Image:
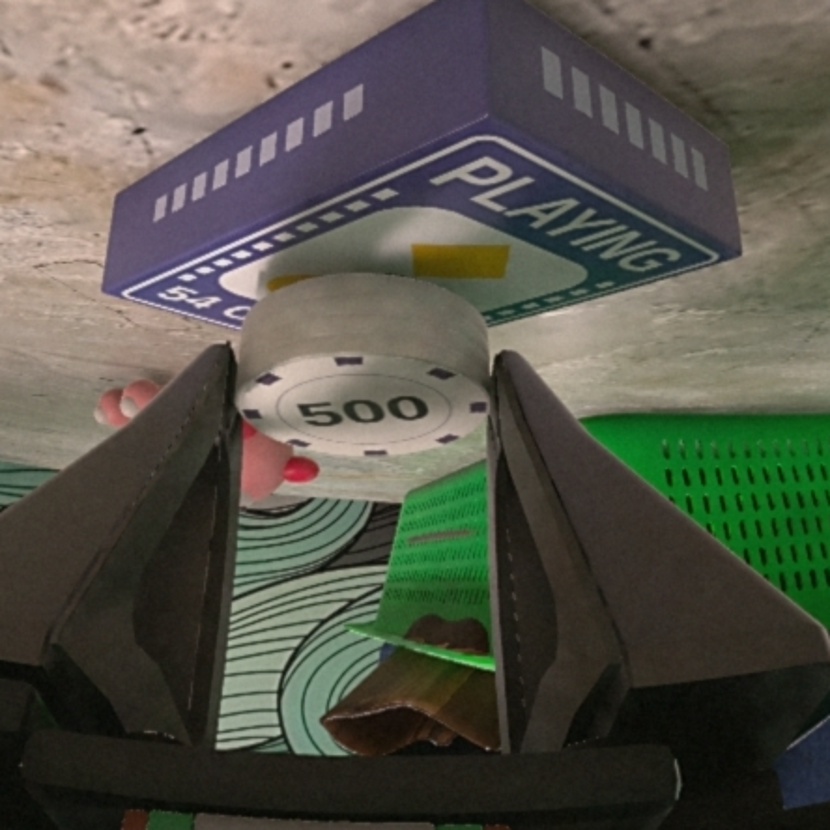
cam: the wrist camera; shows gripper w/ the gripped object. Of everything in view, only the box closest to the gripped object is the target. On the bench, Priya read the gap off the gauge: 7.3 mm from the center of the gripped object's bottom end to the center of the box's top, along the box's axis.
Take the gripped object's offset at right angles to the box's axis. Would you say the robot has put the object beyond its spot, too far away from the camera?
Yes

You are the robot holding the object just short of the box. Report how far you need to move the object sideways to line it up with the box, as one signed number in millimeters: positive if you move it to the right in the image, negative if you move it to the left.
+5 mm

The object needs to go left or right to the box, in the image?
Right

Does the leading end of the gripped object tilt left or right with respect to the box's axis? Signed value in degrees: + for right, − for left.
-1

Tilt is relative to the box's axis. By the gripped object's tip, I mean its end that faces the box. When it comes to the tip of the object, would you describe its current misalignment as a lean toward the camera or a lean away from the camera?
Away

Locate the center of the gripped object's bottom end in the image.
[364, 337]

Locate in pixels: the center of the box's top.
[399, 281]

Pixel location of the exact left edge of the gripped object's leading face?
[242, 334]

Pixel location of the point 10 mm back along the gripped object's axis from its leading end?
[363, 392]

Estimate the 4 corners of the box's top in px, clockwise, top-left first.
[97, 293], [491, 113], [746, 258], [354, 362]

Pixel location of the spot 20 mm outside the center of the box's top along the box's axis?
[396, 405]

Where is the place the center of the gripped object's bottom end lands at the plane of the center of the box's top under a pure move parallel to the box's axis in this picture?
[366, 295]
